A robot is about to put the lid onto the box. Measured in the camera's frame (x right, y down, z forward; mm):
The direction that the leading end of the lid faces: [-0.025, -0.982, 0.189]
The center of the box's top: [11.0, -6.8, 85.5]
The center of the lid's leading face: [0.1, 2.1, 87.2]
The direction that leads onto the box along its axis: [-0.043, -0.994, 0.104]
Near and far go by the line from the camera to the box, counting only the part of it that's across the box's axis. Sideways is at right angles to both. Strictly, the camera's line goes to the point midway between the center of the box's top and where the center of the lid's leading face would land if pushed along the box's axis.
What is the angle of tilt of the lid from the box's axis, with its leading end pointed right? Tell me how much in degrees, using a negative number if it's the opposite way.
1

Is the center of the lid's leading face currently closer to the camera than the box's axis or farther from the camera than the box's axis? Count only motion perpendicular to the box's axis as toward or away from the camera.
farther

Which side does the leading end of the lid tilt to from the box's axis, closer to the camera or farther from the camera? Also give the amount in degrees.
farther, 5 degrees

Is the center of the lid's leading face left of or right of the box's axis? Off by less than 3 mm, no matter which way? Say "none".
left
